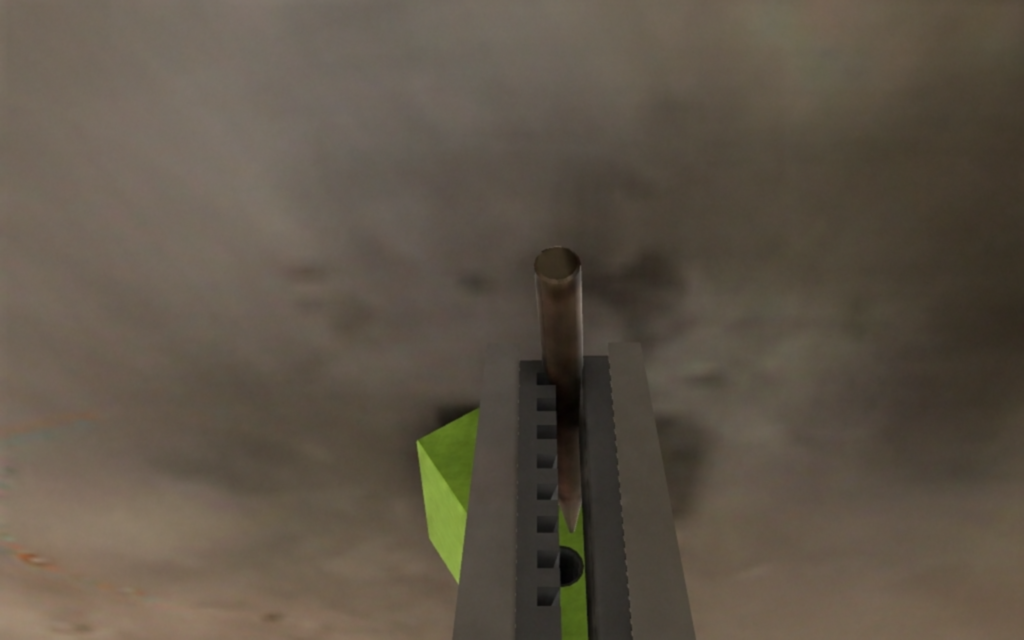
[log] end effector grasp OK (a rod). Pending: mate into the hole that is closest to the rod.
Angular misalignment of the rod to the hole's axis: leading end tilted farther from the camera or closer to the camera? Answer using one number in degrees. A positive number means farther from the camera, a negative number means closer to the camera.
7.1
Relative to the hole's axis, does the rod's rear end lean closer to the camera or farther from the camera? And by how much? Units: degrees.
Closer, 7.1 degrees
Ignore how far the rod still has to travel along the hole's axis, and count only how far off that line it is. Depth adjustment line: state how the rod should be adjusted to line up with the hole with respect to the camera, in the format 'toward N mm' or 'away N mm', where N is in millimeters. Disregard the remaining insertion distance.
toward 3.7 mm
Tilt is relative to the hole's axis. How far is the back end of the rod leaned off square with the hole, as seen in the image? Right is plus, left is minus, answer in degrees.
-2.9°
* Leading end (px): [571, 530]
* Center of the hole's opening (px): [561, 566]
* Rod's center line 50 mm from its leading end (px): [562, 348]
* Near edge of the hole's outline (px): [559, 584]
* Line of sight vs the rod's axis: 22.0 degrees
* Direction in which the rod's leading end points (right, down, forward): [0.07, 0.54, 0.84]
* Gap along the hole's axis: 3.9 mm
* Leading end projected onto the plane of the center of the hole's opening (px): [570, 543]
